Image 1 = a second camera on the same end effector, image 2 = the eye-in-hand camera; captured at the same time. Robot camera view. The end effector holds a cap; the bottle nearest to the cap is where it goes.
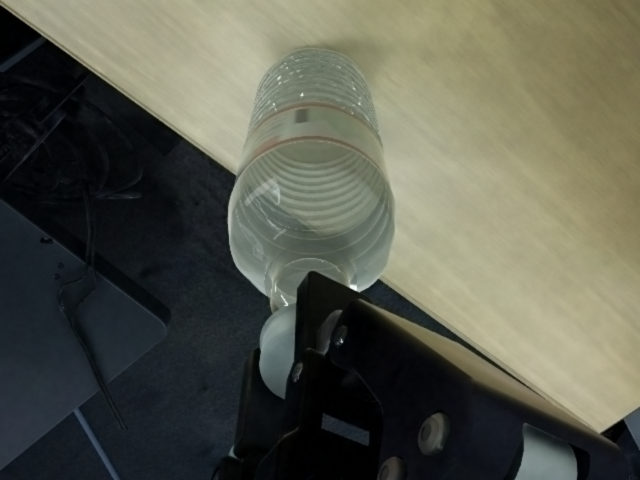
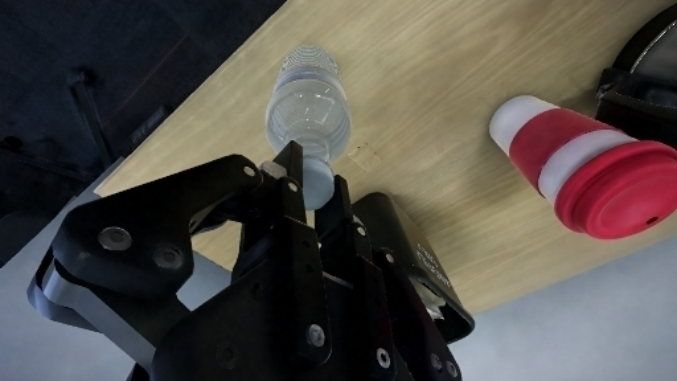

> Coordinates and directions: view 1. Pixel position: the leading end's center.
(310, 343)
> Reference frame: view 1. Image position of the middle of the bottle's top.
(310, 290)
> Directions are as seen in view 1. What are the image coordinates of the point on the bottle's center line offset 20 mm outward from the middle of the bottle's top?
(309, 330)
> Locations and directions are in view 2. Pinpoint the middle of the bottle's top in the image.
(308, 154)
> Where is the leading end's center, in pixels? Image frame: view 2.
(307, 178)
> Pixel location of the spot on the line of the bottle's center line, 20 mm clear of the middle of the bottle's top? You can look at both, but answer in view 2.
(307, 172)
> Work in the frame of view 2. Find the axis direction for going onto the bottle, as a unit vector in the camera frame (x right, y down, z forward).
[-0.07, -0.60, 0.80]
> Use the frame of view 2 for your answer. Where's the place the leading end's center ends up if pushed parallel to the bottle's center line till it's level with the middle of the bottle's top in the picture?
(308, 155)
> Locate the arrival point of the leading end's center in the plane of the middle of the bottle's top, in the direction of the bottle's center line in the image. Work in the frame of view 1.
(311, 290)
